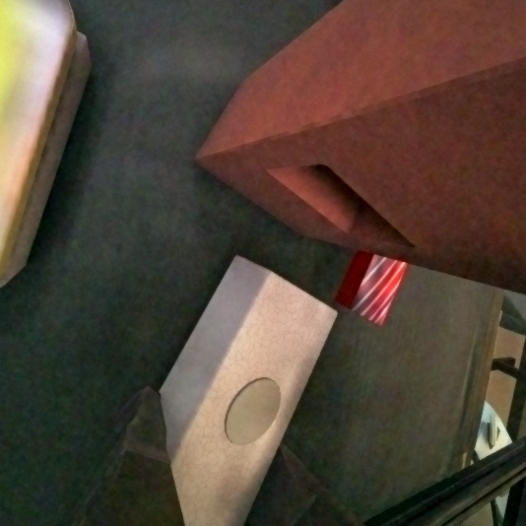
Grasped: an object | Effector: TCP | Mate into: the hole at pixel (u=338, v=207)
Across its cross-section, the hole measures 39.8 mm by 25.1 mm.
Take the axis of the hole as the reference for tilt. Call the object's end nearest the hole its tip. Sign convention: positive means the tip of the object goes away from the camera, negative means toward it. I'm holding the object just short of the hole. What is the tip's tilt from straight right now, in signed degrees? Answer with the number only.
3
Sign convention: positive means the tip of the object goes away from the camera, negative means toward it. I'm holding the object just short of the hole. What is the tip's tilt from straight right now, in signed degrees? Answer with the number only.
3
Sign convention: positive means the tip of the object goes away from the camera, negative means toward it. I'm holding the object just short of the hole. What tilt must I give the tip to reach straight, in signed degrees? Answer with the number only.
-3
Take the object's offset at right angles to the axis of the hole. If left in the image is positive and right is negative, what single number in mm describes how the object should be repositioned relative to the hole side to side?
-4 mm
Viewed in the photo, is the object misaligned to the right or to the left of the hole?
Left
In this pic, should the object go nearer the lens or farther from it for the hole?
Nearer
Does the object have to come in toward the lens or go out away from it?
in
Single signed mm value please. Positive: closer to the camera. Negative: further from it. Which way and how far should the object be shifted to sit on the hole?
23
